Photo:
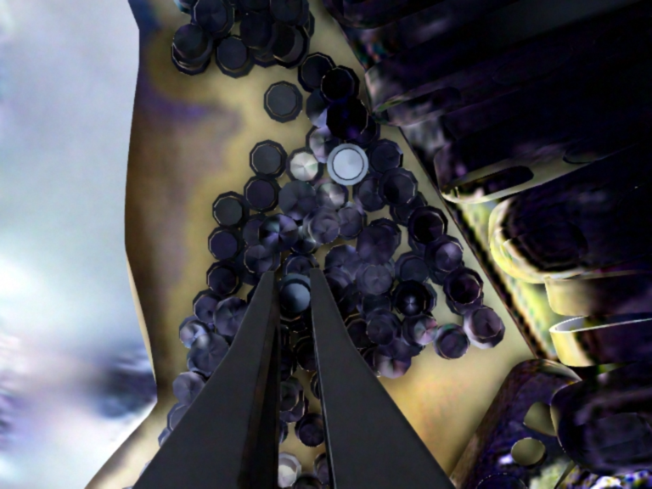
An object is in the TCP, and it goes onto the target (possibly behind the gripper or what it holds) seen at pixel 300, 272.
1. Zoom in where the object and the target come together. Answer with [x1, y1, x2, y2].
[250, 230, 360, 340]
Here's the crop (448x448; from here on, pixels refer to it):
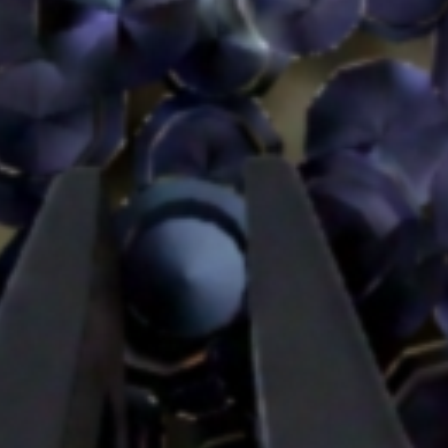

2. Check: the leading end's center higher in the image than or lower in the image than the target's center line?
lower

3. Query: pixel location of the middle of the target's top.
(205, 173)

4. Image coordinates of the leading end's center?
(186, 254)

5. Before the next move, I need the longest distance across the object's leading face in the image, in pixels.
169

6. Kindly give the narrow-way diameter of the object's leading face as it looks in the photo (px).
159

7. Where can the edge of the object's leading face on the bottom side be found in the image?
(187, 335)

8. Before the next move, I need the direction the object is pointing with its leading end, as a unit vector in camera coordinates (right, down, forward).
[-0.05, -0.22, 0.97]

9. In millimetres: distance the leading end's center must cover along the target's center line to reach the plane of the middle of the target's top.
Hard to tell from nearly end-on: probably 0 to 15 mm. A look from the side would help.

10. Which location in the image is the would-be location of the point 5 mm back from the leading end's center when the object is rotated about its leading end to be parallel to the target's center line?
(181, 272)

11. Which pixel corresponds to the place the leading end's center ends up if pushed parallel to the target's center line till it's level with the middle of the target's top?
(194, 229)

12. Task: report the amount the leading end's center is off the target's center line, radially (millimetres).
4.8

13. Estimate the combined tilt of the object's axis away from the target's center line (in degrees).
5
